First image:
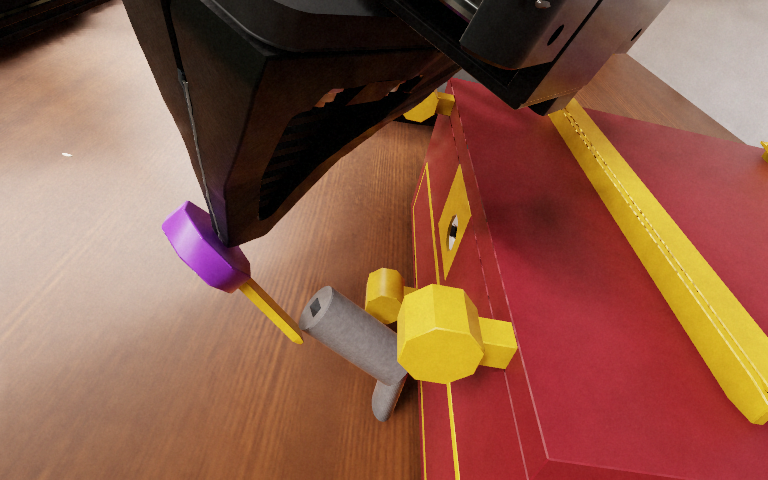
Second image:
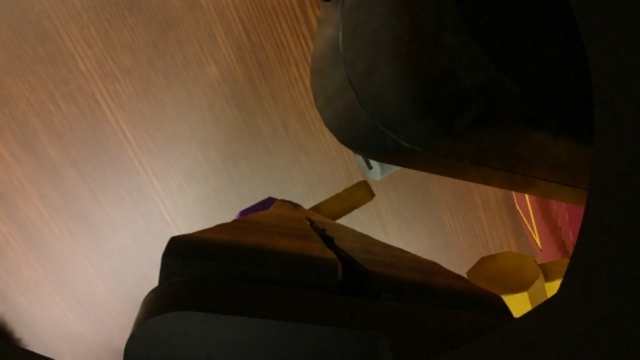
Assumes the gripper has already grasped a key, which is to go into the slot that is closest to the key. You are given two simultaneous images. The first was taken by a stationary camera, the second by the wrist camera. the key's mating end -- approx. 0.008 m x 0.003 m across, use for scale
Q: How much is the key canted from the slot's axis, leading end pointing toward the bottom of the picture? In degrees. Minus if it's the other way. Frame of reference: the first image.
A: 11
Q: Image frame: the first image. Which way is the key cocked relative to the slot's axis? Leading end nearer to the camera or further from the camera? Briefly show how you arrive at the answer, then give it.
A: If it were straight, the key would be seen about 68° from end-on
It's seen about 64° from end-on
Its tail end leans 68 - 64 = 4° nearer to the camera, so its leading end points further from the camera
Answer: further
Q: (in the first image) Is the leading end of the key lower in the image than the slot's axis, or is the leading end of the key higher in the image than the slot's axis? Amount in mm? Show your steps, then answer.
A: Leading end at (301, 338), slot at (315, 307)
Gap along the axis ≈ 0.5 mm
Pushed straight in, it lands at (302, 339)
Its miss has a component of 33.9 px toward the bottom of the picture
Scale that way ≈ 3.18 px/mm
Offset = 33.9 / 3.18 = 10.7 mm
Answer: 10.7 mm lower
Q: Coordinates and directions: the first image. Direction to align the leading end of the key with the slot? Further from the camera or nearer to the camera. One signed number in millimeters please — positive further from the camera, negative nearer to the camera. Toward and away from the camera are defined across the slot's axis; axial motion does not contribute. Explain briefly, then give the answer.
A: The first image: leading end at (301, 338), slot at (315, 307)
The second image: leading end at (370, 187), slot at (364, 157)
Let g be the gap along the axis, d the offset away from the first image's camera, and s the offset downward in the first image
s ≈ 10.7 mm
In the first image it looks -2.1 mm out along the axis: 0.93 g + 0.36 d - 0.01 s = -2.1
In the second image it looks 10.3 mm across the axis (down is positive): -0.92 d + 0.39 s = 10.3
Solving: g = 0.4 mm, d = -6.7 mm
Answer: 6.7
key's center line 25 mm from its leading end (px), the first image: (246, 284)
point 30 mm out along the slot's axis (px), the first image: (240, 255)
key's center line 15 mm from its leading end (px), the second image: (337, 206)
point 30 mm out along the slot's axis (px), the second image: (286, 198)
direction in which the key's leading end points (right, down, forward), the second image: [0.80, -0.41, 0.44]
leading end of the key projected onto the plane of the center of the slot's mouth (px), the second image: (371, 187)
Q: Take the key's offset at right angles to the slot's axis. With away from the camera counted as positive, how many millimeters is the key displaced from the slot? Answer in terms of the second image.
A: 7.6 mm
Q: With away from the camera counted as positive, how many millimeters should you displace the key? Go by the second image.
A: -7.6 mm
